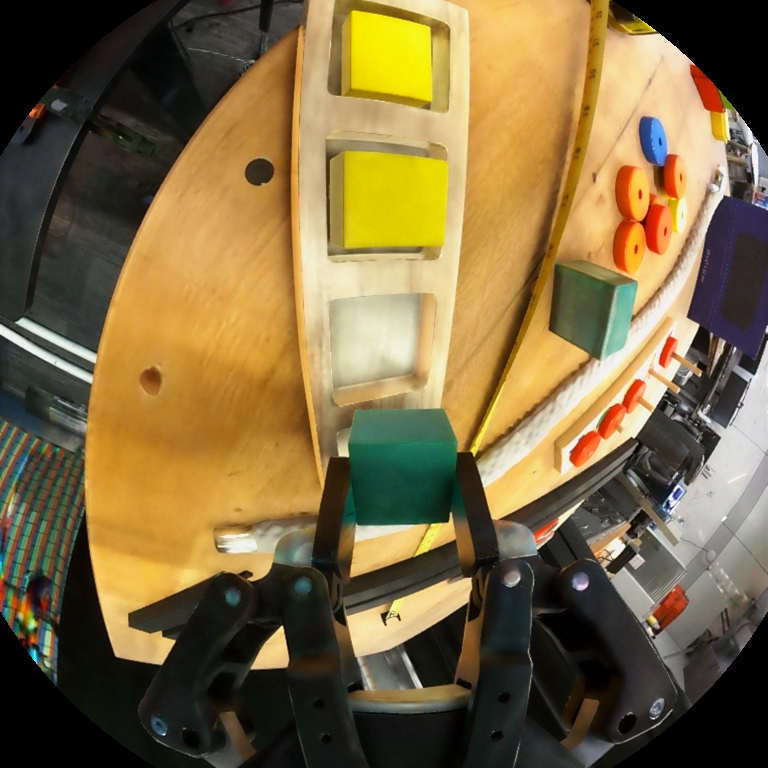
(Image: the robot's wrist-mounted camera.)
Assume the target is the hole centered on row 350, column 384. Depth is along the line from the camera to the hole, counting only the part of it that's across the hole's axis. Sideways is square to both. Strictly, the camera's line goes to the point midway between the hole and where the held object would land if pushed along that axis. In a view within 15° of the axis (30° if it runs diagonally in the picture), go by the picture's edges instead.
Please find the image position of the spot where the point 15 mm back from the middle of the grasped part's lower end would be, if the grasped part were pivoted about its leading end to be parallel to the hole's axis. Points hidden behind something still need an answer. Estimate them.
(418, 477)
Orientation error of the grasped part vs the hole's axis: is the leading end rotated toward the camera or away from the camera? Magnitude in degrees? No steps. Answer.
23° away
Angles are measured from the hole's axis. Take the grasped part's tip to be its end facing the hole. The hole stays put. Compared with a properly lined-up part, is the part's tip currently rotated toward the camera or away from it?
The tip is rotated 23° away from the camera.
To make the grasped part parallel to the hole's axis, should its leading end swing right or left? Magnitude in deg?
12° left
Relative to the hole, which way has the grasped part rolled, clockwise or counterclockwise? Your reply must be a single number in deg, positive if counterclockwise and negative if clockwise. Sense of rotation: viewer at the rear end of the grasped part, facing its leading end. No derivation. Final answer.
1
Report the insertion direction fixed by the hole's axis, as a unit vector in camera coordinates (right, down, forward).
[-0.37, -0.50, 0.78]
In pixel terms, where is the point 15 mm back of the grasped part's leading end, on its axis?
(402, 472)
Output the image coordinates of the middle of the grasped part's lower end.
(400, 449)
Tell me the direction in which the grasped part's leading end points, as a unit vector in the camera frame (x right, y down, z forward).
[0.01, -0.34, 0.94]
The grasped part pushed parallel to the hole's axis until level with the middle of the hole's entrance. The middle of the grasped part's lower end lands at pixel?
(386, 427)
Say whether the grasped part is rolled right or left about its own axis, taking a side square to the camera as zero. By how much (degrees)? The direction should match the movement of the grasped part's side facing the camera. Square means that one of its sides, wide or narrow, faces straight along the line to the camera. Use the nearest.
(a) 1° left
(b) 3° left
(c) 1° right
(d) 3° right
d
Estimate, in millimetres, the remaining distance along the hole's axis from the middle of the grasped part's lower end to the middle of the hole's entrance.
14 mm
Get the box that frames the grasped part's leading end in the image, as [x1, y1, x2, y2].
[355, 407, 445, 485]
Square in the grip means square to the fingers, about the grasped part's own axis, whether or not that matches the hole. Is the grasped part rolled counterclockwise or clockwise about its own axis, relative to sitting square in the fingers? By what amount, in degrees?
1° clockwise
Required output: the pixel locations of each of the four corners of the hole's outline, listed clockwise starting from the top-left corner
(328, 299), (438, 291), (427, 388), (333, 407)
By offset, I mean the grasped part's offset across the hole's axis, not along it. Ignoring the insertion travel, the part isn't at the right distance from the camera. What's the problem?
It's too far from the camera.
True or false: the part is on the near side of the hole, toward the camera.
False
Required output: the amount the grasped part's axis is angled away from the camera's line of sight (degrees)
32
